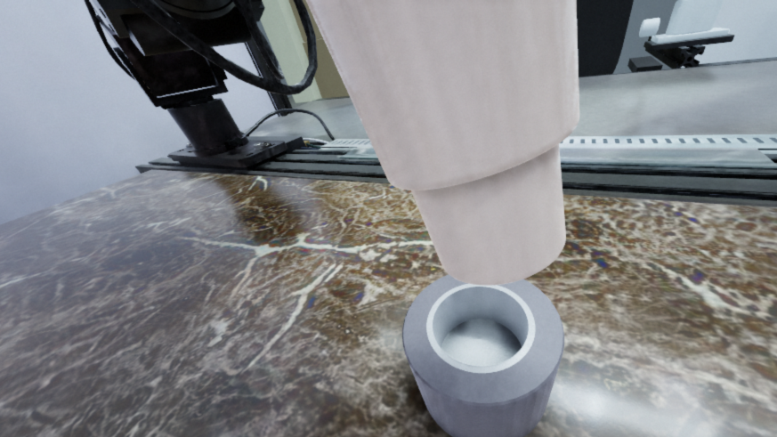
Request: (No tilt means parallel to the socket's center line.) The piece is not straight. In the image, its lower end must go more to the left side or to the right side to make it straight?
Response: left
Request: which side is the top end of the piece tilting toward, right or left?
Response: left
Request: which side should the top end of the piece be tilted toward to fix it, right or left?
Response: right
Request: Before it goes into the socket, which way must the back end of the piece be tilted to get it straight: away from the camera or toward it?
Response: The back end must be tilted 5.2° toward the camera.
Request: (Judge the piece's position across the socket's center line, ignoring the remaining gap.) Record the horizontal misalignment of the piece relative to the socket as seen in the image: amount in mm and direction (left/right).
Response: 5.5 mm right
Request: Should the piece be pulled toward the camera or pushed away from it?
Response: pushed
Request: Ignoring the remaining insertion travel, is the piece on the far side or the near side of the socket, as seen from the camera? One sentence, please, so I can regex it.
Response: It is on the near side.
